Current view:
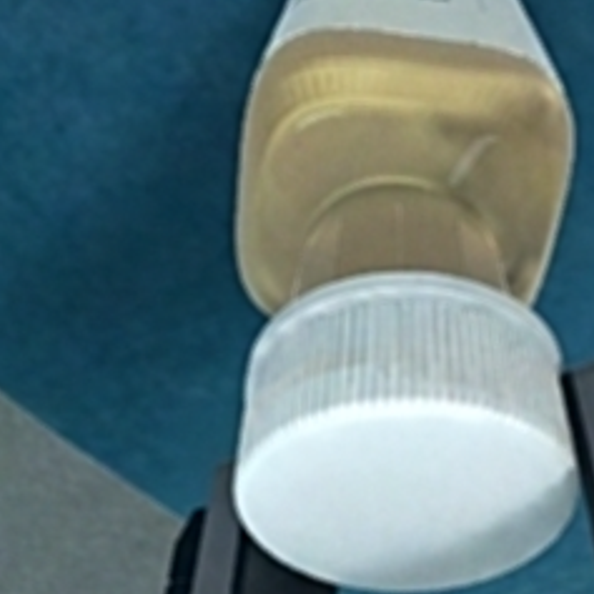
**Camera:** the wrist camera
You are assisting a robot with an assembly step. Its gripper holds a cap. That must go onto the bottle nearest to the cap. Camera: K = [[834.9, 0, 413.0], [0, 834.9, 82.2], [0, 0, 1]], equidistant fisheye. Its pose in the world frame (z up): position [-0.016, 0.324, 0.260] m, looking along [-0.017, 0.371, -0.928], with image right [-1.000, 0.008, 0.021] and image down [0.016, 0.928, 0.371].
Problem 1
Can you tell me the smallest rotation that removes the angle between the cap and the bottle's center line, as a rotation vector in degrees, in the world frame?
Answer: [4, 0, 0]
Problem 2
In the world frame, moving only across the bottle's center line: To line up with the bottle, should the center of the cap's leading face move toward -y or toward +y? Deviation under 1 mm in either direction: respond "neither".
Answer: +y
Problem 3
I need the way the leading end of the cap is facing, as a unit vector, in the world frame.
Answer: [0.00, -0.08, -1.00]
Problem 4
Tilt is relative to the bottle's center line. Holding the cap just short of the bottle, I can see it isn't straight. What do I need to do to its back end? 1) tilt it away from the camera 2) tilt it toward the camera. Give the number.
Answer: 2
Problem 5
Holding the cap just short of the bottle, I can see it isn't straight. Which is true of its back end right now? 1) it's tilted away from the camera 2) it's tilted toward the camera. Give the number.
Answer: 1
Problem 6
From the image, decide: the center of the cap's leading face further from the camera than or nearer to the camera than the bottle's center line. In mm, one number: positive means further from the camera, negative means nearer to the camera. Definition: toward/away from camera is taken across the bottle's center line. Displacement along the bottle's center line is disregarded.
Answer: -6.0
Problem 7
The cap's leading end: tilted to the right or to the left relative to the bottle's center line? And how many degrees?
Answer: 0 degrees
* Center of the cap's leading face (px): [405, 390]
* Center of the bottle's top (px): [401, 363]
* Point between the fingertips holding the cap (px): [439, 492]
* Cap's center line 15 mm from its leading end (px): [407, 490]
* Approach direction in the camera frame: [-0.02, -0.37, 0.93]
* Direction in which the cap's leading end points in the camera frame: [-0.02, -0.44, 0.90]
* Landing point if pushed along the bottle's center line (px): [404, 329]
